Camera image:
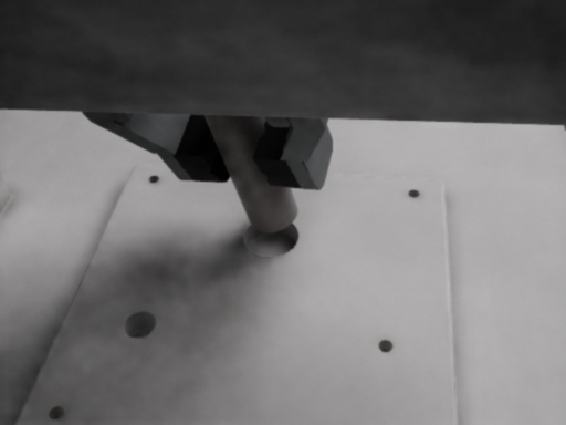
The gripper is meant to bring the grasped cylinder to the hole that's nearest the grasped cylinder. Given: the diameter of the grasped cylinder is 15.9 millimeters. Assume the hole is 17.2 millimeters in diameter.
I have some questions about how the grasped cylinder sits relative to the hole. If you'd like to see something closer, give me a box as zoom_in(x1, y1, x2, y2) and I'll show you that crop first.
zoom_in(180, 70, 410, 300)
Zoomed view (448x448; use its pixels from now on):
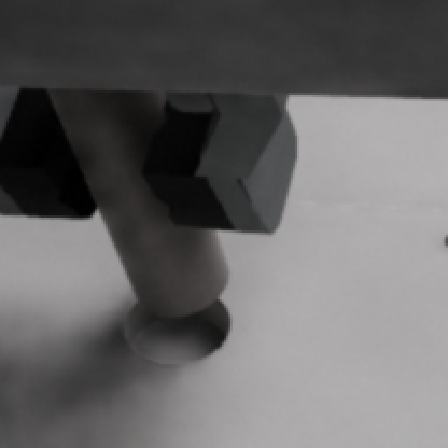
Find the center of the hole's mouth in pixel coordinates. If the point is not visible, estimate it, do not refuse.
(177, 323)
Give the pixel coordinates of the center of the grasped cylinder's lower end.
(182, 281)
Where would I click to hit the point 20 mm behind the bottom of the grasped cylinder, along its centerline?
(149, 195)
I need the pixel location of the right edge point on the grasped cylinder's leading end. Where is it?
(230, 270)
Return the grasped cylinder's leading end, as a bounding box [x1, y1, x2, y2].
[135, 245, 230, 319]
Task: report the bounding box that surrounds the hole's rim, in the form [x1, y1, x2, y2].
[124, 286, 229, 363]
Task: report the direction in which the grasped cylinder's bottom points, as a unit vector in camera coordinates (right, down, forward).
[0.24, 0.66, 0.71]
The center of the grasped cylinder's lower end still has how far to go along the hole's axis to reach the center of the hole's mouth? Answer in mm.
5.6 mm
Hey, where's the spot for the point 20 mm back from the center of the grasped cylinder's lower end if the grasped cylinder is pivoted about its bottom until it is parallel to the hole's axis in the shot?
(174, 188)
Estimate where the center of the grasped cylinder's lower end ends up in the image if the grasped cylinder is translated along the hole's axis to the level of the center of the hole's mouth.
(184, 305)
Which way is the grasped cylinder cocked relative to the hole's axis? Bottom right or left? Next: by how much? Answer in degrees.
11 deg right
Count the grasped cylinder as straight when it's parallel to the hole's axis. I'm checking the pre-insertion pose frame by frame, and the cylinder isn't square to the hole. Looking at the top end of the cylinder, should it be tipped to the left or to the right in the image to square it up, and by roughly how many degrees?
To the right, about 11°
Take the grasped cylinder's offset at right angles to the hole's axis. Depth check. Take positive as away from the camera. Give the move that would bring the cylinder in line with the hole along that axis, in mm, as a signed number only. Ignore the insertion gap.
-4.0
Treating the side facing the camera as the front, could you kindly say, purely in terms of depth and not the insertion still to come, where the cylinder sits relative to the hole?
Behind it
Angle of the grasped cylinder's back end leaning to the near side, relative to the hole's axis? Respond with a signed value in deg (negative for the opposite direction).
2
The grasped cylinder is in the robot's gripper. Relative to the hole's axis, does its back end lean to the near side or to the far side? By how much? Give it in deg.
2 deg to the near side
